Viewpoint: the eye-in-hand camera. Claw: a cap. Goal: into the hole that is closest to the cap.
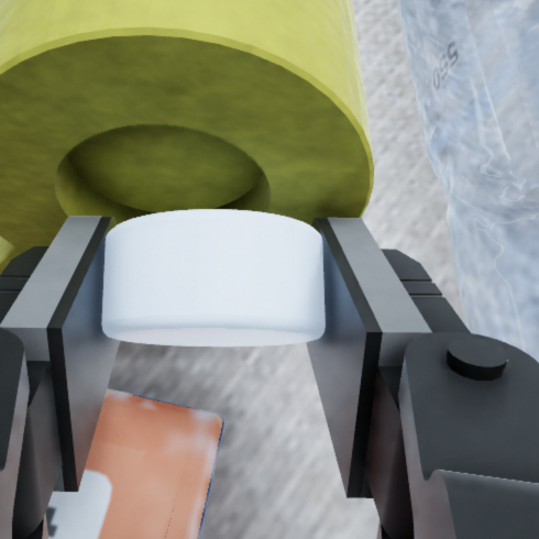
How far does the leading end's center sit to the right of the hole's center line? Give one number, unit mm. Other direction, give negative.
8
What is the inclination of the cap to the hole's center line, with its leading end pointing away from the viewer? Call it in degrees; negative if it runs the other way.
-19
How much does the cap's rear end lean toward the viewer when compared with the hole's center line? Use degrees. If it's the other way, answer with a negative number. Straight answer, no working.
-19
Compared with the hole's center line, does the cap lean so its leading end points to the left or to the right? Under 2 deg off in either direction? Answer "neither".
left
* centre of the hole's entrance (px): (162, 199)
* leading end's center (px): (213, 237)
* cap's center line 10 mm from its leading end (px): (212, 304)
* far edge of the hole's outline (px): (162, 255)
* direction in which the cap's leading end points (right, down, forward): [0.01, -0.98, 0.21]
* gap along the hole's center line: 6 mm
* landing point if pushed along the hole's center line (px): (214, 202)
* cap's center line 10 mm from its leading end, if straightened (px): (211, 296)
